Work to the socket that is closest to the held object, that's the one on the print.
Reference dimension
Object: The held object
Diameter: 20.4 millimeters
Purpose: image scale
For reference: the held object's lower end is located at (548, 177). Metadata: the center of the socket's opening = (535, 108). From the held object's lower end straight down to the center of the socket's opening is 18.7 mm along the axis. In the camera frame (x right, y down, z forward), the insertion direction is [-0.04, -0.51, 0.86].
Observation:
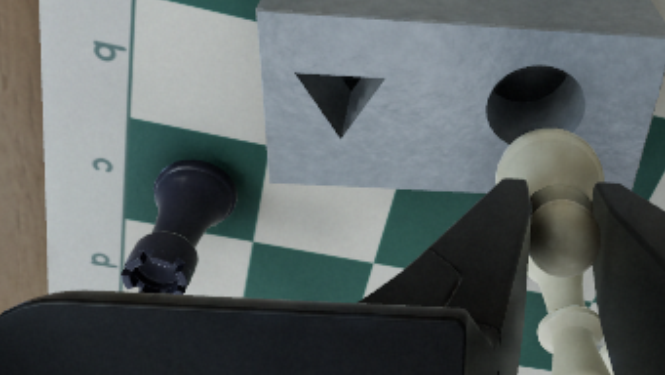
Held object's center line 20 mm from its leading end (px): (558, 220)
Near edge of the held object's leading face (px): (537, 127)
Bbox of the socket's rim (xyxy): [486, 65, 585, 149]
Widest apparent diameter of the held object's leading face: 106 px
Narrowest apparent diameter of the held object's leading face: 100 px
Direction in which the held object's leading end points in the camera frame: [0.03, -0.21, 0.98]
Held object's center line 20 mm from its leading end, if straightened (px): (565, 253)
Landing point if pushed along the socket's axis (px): (536, 123)
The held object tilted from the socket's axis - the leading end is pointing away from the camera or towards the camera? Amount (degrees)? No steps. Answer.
19° away
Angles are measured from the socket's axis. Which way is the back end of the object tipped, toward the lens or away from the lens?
Toward the lens
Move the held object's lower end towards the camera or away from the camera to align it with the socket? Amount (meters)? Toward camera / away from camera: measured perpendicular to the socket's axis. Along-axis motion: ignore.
0.0037 m towards
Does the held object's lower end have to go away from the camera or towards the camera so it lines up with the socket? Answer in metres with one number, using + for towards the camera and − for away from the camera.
0.0037
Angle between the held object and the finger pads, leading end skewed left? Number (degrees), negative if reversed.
0
